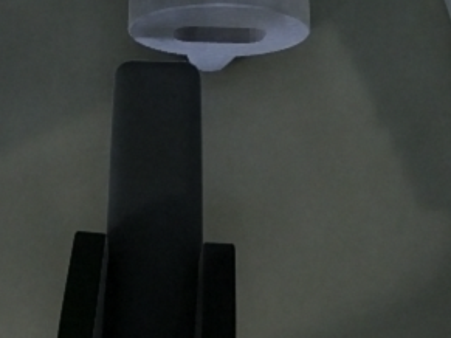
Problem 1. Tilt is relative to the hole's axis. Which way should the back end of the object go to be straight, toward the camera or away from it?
Away from the camera, by 12°.
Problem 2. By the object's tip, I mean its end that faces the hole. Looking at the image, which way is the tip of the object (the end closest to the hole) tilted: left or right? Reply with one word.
left
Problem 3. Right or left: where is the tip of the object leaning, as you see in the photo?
left
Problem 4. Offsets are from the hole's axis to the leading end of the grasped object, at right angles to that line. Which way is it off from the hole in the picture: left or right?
Left
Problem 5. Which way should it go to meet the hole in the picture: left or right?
Right
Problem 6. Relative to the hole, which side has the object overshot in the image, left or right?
Left
